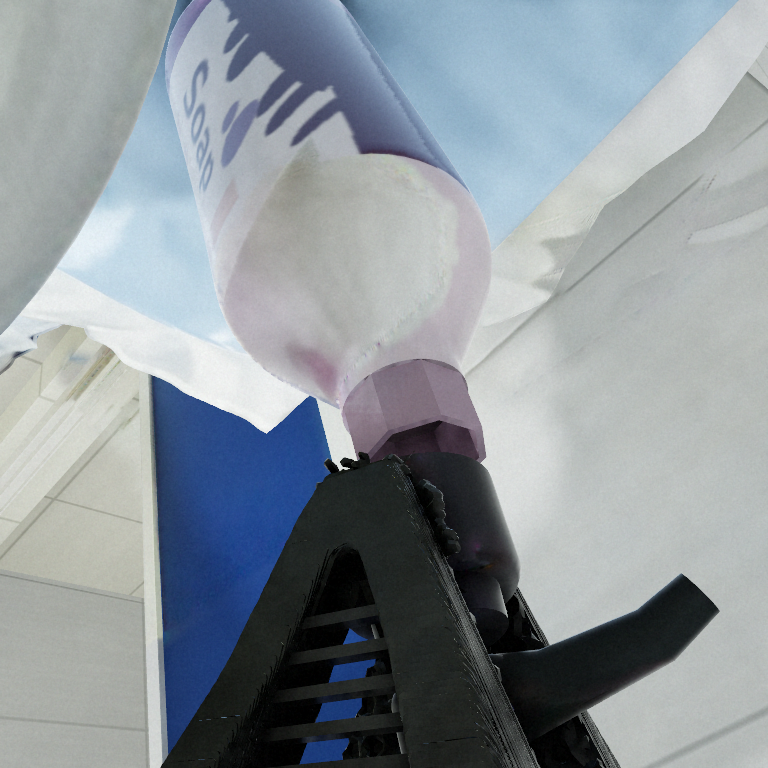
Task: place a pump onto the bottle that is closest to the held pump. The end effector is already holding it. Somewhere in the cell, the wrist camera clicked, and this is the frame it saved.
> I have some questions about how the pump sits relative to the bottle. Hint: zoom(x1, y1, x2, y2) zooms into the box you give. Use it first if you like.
zoom(220, 290, 610, 680)
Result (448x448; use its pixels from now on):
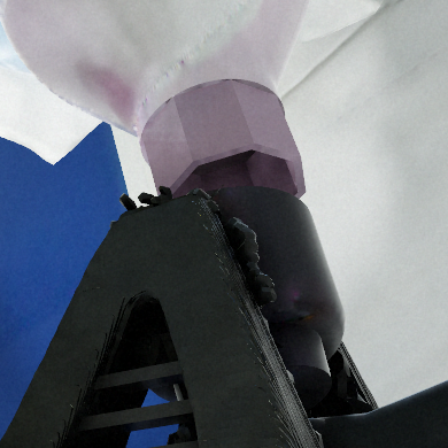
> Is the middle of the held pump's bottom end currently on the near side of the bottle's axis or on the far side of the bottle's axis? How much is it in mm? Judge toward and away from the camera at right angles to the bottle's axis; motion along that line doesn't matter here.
Near side, 4.5 mm
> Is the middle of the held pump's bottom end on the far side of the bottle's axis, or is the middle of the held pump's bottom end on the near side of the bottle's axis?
Near side
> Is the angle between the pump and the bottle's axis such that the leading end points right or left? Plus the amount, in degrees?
Right, 1°
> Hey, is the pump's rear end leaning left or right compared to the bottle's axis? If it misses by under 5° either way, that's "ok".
ok
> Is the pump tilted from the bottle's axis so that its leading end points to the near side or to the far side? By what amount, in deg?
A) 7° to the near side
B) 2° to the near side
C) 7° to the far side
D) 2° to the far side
B
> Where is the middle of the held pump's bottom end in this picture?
x=214, y=247
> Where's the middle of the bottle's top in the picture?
x=234, y=195
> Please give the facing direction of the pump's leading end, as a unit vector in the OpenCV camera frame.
[-0.22, -0.74, 0.63]
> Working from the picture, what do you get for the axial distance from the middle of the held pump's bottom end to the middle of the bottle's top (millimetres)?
11.2 mm
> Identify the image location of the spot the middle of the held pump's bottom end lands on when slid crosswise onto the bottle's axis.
x=253, y=252
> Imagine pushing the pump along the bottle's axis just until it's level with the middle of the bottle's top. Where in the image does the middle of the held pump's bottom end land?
x=197, y=190
